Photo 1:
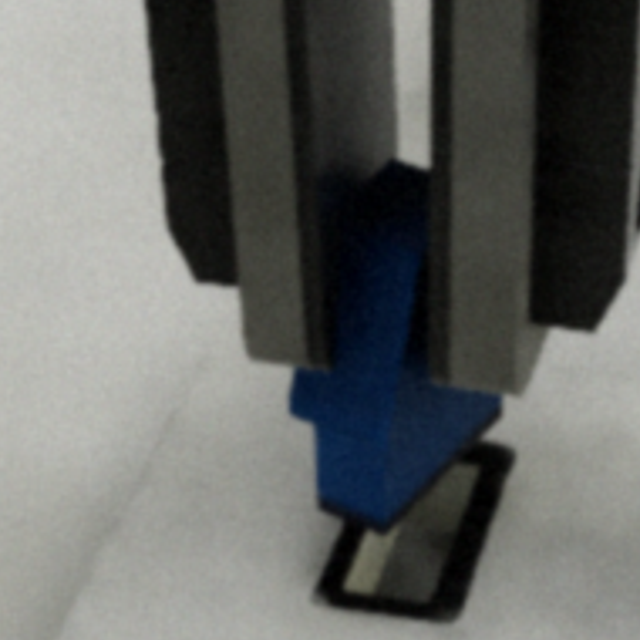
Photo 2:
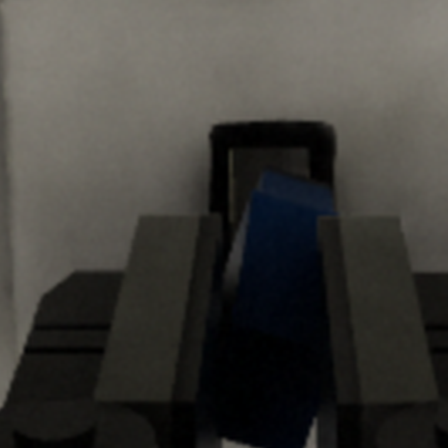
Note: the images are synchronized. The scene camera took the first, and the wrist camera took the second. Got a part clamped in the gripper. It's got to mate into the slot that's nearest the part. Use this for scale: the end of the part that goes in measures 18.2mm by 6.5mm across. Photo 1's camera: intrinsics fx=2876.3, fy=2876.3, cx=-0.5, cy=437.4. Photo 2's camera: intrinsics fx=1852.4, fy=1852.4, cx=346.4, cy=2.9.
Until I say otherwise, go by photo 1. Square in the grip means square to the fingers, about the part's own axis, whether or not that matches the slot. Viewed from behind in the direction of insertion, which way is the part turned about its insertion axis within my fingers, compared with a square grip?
Clockwise
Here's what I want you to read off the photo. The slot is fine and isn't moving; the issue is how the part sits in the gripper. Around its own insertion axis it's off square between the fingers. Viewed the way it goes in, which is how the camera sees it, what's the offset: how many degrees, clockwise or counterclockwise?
18 degrees clockwise
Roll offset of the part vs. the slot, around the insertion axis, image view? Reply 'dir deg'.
cw 18
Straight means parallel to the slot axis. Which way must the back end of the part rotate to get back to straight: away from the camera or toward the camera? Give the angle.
Away from the camera, 2°
